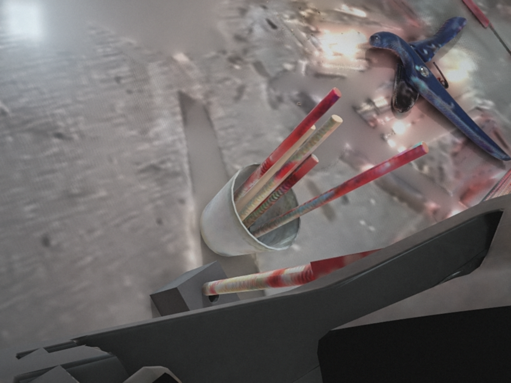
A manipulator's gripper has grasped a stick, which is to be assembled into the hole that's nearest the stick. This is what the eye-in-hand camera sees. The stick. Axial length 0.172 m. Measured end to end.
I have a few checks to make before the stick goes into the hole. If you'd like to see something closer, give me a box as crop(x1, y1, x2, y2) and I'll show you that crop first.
crop(160, 230, 260, 330)
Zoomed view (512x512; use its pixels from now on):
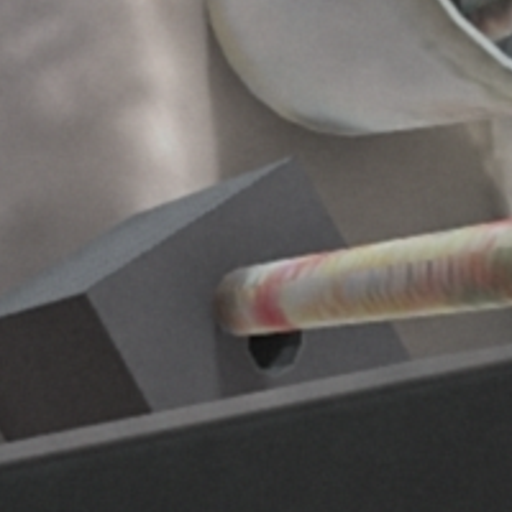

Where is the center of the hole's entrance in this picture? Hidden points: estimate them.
x=274, y=334

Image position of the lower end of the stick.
x=235, y=302

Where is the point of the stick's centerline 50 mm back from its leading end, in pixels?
x=498, y=264

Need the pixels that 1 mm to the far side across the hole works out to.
10.5

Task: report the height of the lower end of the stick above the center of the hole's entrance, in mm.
1 mm

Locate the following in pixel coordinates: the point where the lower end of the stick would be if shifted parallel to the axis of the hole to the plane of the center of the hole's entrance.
x=232, y=303

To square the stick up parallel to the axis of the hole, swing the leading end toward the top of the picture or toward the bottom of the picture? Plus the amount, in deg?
down, 2 degrees

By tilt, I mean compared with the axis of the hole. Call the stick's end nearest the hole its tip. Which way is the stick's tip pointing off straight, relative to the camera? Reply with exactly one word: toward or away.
away

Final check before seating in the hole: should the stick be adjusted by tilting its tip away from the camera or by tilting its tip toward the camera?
It should be adjusted by tilting its tip 2° toward the camera.

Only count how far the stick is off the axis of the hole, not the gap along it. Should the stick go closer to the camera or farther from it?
Farther

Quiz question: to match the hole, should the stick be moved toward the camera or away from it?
Away from it

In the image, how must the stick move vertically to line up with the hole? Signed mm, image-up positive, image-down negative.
-3 mm

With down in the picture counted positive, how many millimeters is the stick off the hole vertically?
-3 mm
